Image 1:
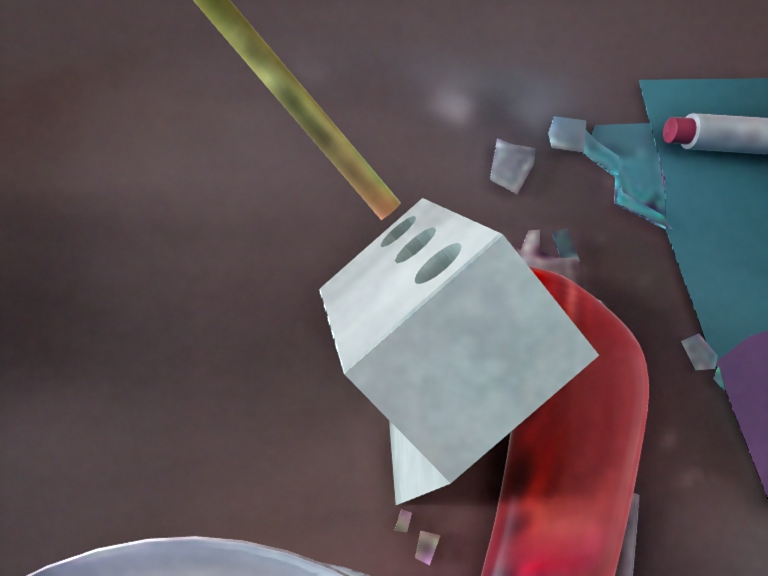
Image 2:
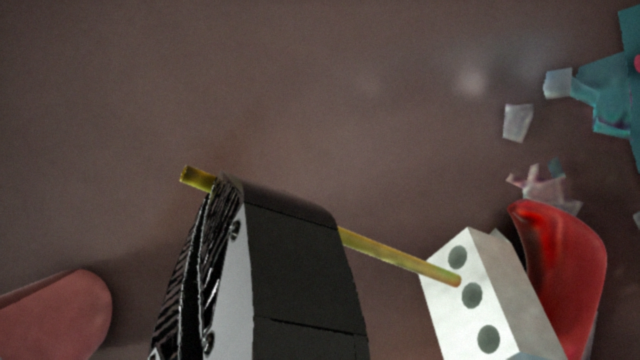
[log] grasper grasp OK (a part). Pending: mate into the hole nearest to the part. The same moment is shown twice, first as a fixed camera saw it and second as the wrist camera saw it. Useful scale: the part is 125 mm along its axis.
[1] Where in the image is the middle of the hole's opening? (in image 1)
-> [415, 245]

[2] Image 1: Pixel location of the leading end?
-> [390, 211]

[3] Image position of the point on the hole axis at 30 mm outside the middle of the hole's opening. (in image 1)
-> [325, 140]

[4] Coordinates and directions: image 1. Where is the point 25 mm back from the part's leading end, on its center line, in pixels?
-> [317, 123]

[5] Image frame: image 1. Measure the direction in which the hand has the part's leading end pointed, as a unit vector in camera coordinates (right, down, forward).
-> [0.64, 0.73, 0.22]

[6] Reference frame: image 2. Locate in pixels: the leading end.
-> [456, 281]

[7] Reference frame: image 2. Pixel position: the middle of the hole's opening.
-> [471, 295]

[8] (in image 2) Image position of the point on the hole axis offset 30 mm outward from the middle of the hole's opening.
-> [421, 280]

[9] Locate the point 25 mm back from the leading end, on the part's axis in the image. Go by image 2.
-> [413, 263]

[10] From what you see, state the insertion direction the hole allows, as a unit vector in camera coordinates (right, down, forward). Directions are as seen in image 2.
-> [0.84, 0.32, 0.45]

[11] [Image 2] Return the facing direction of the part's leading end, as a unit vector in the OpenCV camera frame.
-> [0.84, 0.37, 0.40]

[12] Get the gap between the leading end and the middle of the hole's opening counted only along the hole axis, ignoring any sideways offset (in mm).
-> 8.5 mm

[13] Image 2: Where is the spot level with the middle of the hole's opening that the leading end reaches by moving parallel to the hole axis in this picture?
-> [470, 285]

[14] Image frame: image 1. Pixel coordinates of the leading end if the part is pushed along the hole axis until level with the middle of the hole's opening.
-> [414, 238]

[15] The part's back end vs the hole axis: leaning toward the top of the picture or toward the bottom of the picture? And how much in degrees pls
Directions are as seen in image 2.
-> Up, 3°

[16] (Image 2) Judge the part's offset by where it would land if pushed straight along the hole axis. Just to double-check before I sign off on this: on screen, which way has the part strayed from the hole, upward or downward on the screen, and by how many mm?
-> Upward, 4.0 mm

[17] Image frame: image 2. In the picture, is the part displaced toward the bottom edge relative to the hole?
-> No

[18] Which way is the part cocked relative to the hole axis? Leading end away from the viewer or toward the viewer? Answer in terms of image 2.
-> Toward

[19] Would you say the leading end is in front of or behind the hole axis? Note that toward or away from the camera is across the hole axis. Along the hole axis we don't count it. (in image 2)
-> Behind

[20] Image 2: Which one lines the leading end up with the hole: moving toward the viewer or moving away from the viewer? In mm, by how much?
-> Toward, 2.4 mm
